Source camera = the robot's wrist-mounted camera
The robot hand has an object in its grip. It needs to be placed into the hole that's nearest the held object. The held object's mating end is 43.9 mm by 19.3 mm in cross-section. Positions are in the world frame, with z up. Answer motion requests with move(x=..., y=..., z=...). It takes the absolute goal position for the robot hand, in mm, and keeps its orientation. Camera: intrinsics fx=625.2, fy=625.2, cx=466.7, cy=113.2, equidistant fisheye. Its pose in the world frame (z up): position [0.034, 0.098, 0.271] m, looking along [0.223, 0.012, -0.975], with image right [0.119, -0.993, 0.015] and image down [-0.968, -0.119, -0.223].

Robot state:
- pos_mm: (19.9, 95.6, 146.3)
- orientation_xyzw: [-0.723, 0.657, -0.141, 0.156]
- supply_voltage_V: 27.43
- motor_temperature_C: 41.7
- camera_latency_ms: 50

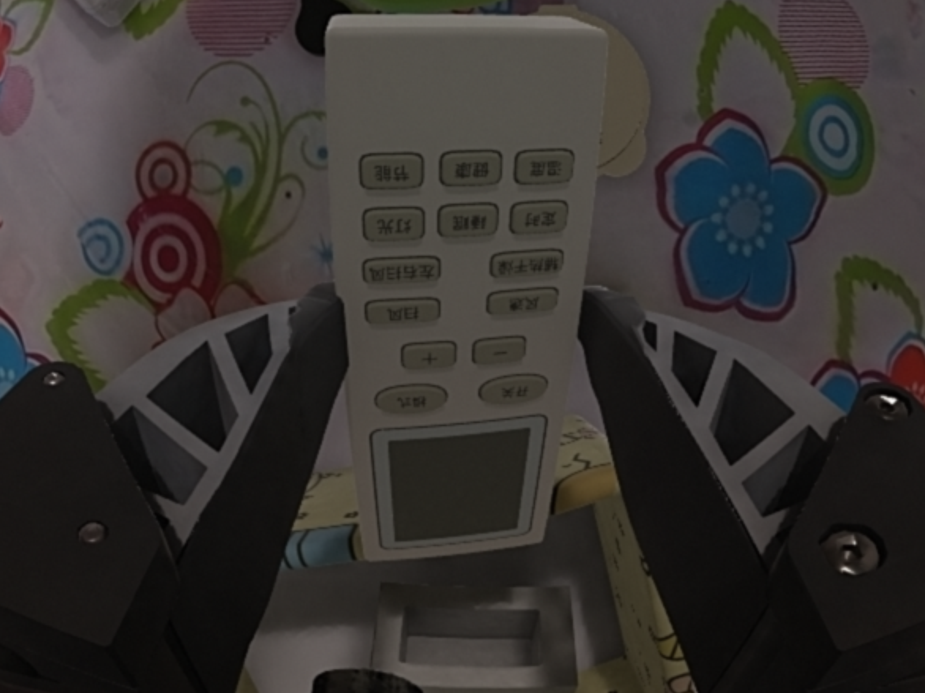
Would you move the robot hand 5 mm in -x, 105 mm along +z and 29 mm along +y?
move(x=14.9, y=124.6, z=251.3)
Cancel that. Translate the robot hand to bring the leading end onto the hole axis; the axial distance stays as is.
move(x=20.6, y=88.1, z=146.4)
